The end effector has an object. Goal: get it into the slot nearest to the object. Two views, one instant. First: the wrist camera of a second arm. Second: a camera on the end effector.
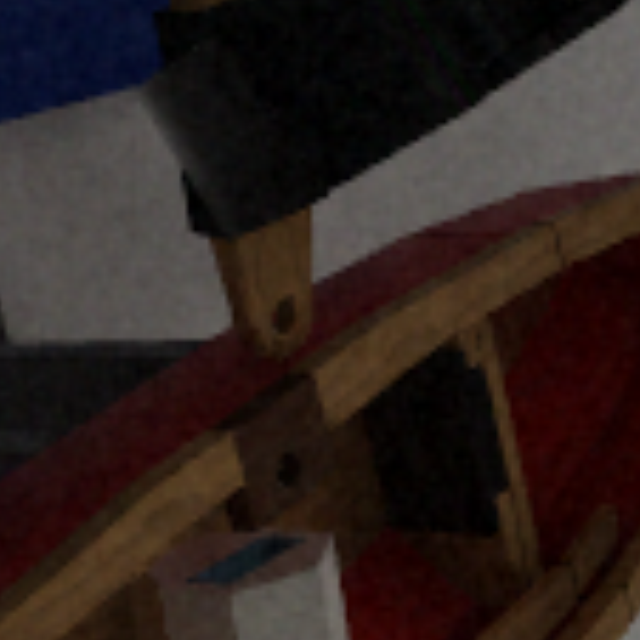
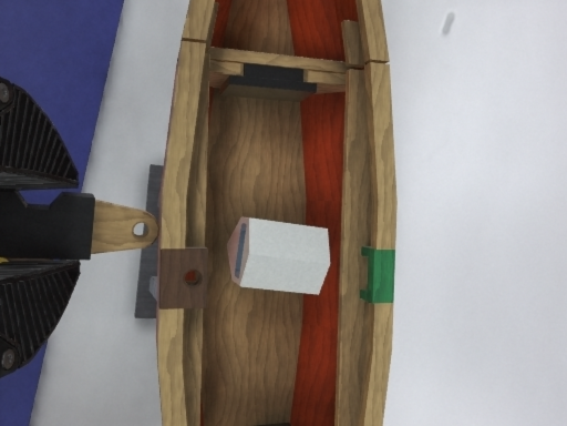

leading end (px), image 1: [279, 353]
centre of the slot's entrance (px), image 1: [246, 559]
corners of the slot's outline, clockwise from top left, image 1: [194, 577], [262, 538], [297, 542], [230, 582]
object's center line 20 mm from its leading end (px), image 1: [263, 236]
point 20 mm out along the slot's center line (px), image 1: [227, 447]
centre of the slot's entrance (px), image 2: [240, 250]
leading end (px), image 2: [158, 230]
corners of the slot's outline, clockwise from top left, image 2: [241, 228], [245, 229], [239, 273], [235, 271]
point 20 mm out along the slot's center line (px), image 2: [192, 244]
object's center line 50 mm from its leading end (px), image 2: [9, 222]
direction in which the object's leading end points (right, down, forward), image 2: [0.91, 0.06, 0.40]
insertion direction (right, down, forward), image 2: [0.95, 0.14, 0.29]
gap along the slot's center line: 34.8 mm
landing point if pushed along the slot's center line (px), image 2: [248, 241]
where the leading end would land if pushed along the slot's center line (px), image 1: [313, 555]
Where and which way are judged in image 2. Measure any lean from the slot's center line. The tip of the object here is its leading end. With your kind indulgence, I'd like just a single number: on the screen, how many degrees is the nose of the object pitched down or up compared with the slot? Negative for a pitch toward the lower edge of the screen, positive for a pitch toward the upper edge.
+4°
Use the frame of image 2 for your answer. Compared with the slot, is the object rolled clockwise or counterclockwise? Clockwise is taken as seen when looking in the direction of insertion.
clockwise
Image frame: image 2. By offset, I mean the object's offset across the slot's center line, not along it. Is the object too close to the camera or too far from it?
Too close
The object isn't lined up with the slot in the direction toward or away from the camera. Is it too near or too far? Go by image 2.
Too near
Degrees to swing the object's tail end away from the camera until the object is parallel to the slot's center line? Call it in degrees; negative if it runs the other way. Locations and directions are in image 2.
7
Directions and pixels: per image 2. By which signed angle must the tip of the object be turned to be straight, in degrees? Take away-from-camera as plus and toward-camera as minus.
-7°
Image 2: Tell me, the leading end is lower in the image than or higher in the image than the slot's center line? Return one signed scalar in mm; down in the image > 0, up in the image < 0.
-4.0
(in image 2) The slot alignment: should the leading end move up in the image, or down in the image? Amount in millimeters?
down, 4.0 mm
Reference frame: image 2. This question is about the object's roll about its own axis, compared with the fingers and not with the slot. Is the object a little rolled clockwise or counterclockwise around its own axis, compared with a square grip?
clockwise
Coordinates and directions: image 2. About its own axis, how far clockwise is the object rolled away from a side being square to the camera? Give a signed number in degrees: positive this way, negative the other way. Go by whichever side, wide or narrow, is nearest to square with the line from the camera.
12
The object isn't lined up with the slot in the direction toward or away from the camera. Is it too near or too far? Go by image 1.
Too near
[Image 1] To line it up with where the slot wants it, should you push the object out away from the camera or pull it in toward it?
Push out
